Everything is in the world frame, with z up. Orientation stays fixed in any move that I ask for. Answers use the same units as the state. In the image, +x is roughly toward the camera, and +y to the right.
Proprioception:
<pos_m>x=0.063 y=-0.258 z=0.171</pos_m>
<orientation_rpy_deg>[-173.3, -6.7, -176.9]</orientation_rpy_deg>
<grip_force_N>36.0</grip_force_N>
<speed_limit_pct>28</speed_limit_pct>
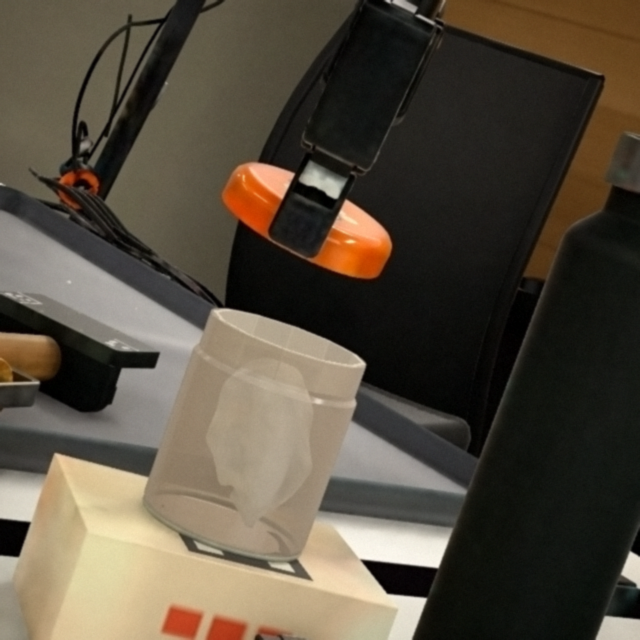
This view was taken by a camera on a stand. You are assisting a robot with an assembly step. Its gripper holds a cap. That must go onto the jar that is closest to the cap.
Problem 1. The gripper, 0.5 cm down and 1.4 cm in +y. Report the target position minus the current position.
x=0.000 y=0.014 z=-0.005
